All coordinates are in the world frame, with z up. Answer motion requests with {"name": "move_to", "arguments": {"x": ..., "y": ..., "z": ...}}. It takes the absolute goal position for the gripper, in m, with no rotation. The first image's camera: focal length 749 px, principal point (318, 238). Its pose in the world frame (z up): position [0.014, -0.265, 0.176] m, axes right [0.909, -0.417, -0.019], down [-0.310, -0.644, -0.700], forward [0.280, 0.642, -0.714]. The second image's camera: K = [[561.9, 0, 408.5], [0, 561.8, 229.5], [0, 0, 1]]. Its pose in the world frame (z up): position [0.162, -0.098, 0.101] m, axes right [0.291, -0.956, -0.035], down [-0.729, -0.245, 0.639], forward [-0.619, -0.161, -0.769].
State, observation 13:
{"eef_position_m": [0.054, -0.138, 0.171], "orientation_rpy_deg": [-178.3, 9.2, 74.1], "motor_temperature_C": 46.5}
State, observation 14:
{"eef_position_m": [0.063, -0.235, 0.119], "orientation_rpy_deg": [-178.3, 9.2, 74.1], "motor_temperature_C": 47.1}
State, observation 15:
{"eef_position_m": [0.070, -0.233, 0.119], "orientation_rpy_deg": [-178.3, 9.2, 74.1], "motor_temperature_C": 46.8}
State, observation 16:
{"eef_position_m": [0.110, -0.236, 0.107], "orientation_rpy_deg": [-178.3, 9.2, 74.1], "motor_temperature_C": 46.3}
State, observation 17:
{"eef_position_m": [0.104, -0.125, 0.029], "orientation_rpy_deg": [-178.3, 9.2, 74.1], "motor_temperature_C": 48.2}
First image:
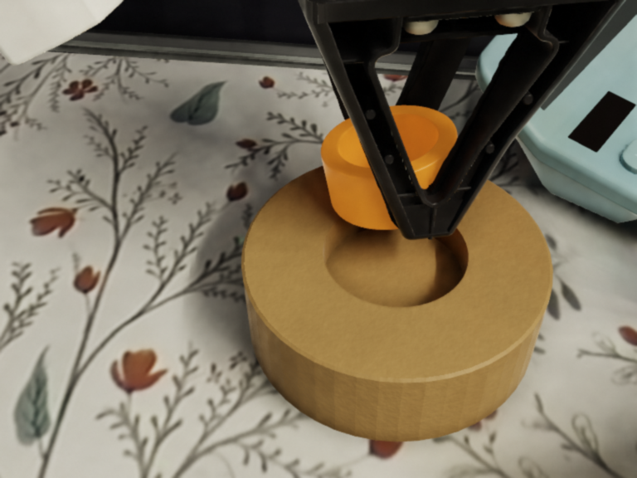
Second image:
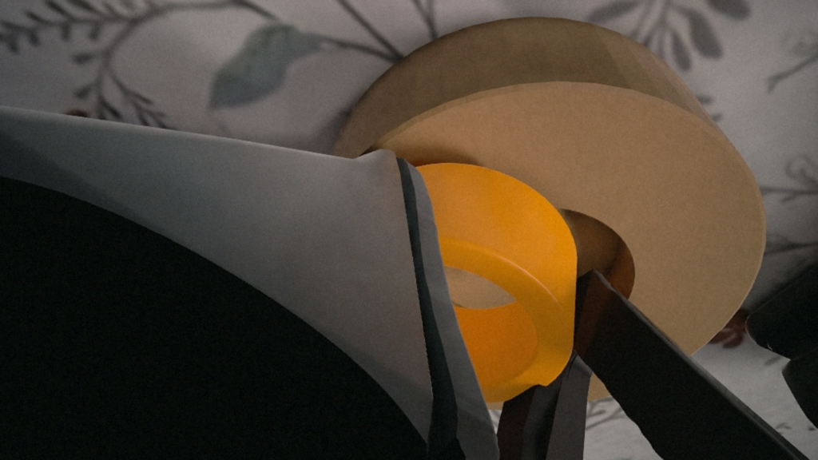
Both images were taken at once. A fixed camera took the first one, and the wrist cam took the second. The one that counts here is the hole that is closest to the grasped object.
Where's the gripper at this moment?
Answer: [0.104, -0.125, 0.029]
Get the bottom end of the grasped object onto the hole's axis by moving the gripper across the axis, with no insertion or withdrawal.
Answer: {"name": "move_to", "arguments": {"x": 0.095, "y": -0.142, "z": 0.029}}
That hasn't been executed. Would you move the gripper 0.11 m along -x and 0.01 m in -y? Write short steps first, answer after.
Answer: Now at [0.104, -0.125, 0.029]
Move by [-0.110, -0.010, 0.000]
x: 0.104 - 0.110 = -0.006
y: -0.125 - 0.010 = -0.135
z: 0.029 + 0.000 = 0.029
Answer: {"name": "move_to", "arguments": {"x": -0.006, "y": -0.135, "z": 0.029}}
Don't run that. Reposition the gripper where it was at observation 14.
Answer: {"name": "move_to", "arguments": {"x": 0.063, "y": -0.235, "z": 0.119}}
